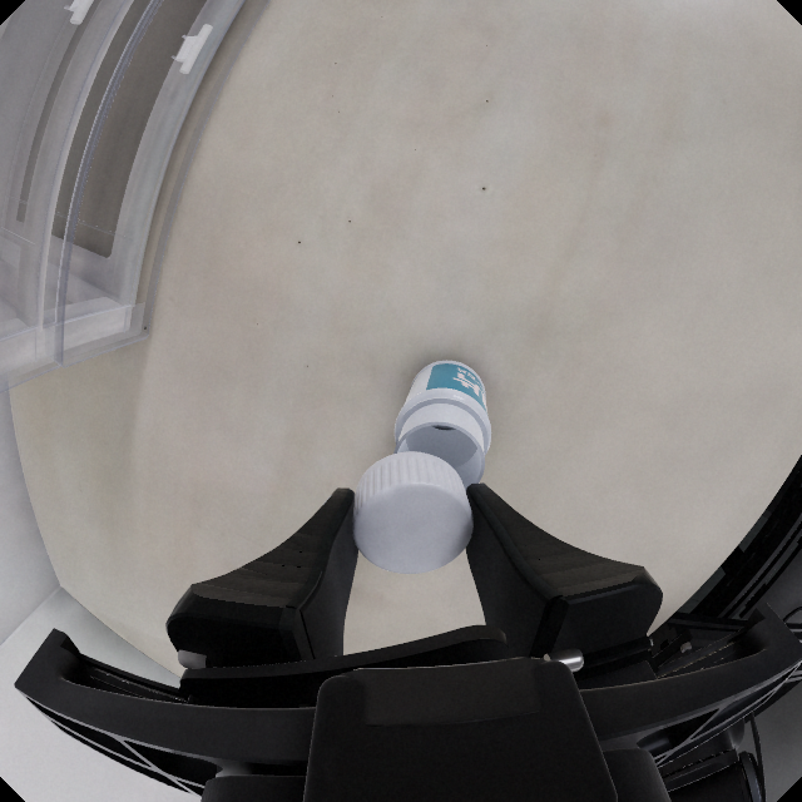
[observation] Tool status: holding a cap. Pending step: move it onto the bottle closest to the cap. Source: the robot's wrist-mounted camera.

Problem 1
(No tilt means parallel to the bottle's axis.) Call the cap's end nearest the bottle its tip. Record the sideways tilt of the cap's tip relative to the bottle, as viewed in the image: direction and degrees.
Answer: Left, 11°
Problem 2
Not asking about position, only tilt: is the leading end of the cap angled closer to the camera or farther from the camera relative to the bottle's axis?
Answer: Farther
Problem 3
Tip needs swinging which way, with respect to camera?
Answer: Toward the camera.
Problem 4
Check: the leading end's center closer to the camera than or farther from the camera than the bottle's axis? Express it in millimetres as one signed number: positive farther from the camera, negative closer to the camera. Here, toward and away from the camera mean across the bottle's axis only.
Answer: 10
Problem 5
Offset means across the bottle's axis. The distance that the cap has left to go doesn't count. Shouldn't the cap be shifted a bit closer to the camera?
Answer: Yes
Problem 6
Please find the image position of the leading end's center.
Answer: [409, 498]
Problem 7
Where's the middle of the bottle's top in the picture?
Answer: [438, 464]
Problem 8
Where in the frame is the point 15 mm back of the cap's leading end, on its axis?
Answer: [413, 527]
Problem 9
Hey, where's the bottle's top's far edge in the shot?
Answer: [430, 501]
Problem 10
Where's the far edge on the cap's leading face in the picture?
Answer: [402, 539]
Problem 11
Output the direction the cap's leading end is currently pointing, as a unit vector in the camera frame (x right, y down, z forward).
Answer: [-0.05, -0.34, 0.94]
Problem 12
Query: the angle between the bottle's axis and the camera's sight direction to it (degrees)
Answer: 30°
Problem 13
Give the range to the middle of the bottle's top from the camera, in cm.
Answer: 12.6 cm
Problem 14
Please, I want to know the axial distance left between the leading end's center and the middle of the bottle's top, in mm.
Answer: 8 mm
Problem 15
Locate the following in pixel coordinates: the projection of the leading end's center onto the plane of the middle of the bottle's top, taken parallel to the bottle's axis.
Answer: [413, 485]
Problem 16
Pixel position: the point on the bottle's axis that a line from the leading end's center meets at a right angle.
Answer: [436, 477]
